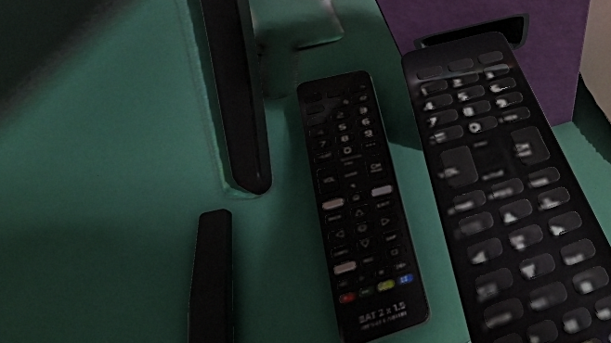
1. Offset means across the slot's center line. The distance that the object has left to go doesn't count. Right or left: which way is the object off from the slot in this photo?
It's off to the left.
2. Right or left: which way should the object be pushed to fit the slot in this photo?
It should be pushed to the right.
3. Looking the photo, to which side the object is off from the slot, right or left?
Left
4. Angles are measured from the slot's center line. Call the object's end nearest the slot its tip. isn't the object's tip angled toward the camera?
no
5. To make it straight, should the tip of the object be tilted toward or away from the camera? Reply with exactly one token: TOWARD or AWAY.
TOWARD
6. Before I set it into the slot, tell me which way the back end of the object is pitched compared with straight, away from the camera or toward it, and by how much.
Toward the camera by 12°
